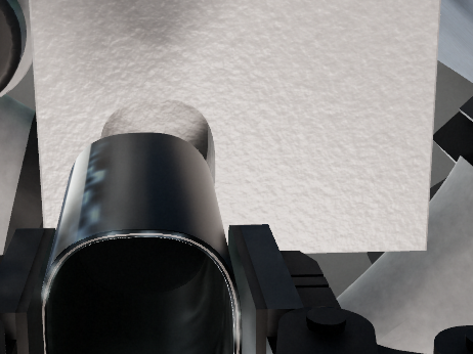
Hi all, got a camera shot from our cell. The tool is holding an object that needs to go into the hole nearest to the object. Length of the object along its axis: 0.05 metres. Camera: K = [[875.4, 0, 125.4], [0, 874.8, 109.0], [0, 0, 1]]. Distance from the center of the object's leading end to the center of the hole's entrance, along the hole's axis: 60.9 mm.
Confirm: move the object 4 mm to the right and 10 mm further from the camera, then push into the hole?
Yes. It's already straight, so go ahead.
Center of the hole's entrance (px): (157, 166)
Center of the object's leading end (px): (141, 214)
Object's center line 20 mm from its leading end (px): (141, 256)
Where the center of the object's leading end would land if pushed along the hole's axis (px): (141, 132)
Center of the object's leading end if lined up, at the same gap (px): (161, 258)
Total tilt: 1°
